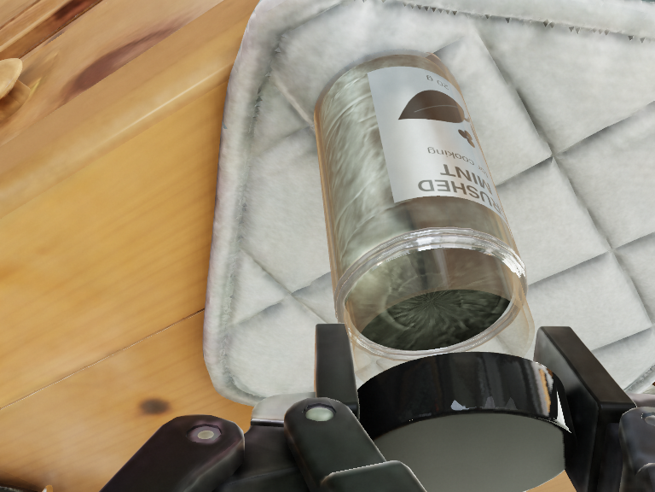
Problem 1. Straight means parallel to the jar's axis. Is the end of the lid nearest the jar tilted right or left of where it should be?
right
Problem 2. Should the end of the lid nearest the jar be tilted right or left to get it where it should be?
left
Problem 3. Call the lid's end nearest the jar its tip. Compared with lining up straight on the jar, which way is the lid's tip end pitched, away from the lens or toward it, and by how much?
Toward the lens, 3°
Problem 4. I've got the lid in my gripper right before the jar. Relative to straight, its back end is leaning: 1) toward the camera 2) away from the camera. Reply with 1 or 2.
2
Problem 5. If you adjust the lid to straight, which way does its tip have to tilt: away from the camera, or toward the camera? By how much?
Away from the camera, 3 degrees
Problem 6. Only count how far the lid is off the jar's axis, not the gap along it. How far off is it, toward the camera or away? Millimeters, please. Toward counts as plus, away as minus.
-5.5 mm
